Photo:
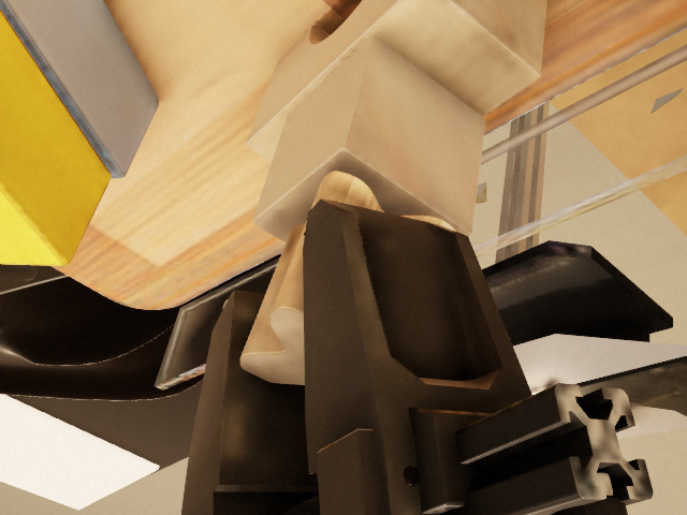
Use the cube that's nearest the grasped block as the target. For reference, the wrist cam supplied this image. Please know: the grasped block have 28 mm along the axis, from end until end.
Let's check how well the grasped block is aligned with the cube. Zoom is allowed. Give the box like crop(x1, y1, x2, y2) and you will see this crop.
crop(190, 40, 600, 450)
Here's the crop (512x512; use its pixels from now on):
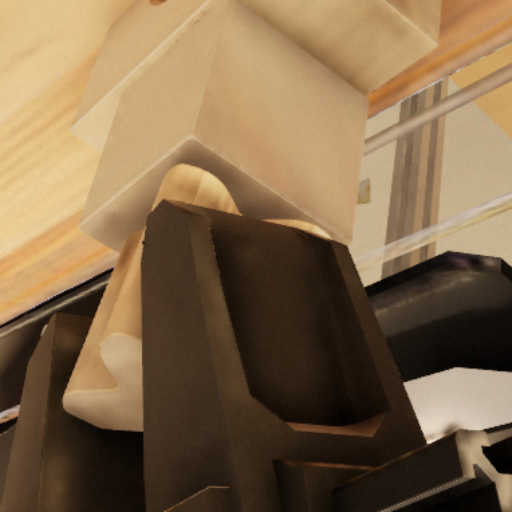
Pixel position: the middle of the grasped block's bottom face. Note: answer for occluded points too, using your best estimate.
(224,244)
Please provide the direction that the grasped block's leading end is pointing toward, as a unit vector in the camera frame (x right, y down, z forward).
[0.25, -0.76, 0.60]
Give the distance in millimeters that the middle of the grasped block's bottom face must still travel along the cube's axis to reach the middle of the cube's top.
3.8 mm
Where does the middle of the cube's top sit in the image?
(209,237)
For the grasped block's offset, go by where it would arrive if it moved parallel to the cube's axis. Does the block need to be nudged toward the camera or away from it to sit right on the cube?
Away from it
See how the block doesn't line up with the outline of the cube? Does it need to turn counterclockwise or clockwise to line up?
clockwise
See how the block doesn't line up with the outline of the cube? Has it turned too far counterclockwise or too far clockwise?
counterclockwise
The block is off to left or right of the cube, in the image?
Right
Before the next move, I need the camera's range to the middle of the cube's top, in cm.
14.4 cm
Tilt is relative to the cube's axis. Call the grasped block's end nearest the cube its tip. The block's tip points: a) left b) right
b
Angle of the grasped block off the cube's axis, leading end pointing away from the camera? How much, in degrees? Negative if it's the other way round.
2
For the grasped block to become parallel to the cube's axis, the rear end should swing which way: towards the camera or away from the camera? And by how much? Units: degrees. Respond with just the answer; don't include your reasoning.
Away, 2°
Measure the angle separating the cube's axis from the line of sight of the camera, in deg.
53°
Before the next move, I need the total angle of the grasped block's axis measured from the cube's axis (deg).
4°
